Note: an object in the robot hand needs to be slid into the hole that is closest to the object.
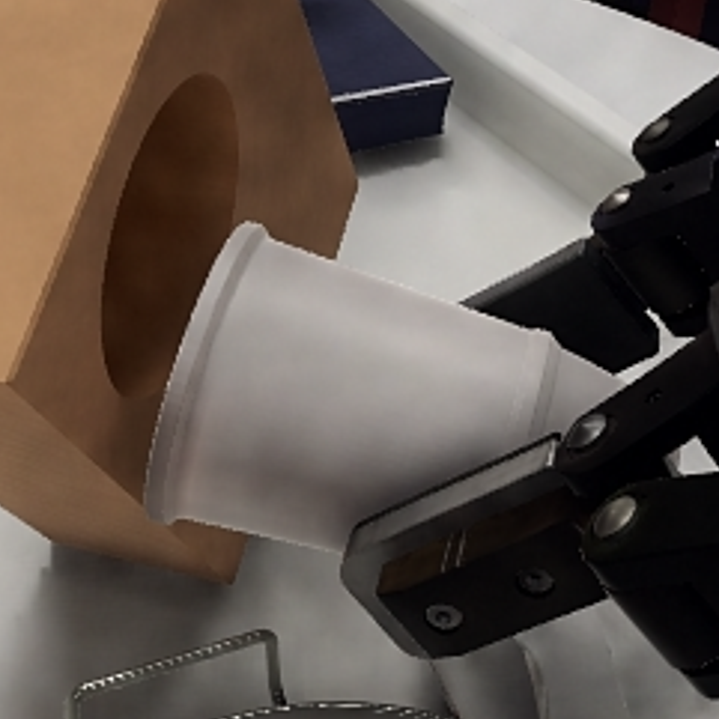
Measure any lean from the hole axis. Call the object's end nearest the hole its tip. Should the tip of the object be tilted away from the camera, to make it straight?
Yes
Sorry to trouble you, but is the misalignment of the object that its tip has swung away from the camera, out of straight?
No
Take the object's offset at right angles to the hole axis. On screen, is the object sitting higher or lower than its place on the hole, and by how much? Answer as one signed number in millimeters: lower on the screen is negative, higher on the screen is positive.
-18.3 mm
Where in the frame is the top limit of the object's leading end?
(247, 221)
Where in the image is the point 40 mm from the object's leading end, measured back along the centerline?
(457, 441)
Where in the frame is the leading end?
(200, 367)
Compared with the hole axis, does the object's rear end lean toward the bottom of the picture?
yes
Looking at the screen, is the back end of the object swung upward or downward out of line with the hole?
downward
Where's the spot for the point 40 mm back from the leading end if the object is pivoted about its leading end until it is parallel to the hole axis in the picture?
(458, 425)
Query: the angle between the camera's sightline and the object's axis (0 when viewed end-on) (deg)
81 degrees
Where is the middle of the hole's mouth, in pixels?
(176, 235)
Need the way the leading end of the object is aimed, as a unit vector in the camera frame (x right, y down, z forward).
[-0.96, -0.28, 0.01]
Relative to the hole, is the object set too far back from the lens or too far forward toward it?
Too far back from the lens, 5.0 mm.
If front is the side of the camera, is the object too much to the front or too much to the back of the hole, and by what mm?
Too much to the back, 5.0 mm.
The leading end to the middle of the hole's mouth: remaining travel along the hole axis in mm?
7.0 mm
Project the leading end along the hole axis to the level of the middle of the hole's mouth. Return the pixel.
(156, 358)
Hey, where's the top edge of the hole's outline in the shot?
(216, 76)
